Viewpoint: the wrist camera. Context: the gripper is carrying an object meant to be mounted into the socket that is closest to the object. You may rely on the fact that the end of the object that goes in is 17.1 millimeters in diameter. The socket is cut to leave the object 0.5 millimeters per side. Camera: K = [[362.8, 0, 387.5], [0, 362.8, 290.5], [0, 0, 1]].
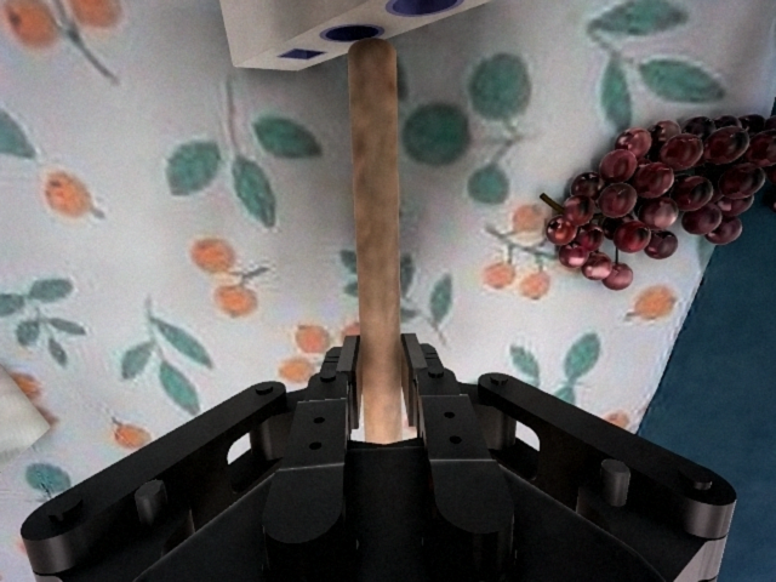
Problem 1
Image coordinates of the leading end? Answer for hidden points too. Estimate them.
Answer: (371, 41)
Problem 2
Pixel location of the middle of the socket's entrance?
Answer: (352, 33)
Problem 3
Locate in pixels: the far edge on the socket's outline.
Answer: (353, 40)
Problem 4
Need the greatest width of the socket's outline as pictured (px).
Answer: 53
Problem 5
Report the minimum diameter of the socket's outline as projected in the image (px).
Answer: 15
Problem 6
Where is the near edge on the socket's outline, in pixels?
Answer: (350, 26)
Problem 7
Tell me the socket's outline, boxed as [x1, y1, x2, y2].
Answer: [325, 25, 378, 40]
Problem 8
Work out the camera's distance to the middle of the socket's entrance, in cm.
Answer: 15.1 cm
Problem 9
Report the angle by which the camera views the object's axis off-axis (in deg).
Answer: 70
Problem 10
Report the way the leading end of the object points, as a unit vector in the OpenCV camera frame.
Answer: [-0.02, -0.97, -0.25]
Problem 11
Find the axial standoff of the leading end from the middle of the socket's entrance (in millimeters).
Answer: 2.1
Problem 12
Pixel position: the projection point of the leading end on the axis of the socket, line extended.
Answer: (352, 41)
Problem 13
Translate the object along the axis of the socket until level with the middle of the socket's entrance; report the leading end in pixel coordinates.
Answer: (370, 34)
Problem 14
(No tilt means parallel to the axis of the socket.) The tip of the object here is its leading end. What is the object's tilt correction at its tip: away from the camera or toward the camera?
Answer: The tip needs 8° toward the camera.
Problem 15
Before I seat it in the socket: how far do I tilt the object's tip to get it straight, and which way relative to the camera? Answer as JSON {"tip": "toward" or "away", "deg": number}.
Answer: {"tip": "toward", "deg": 8}
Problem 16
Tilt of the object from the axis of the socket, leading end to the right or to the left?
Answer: Right
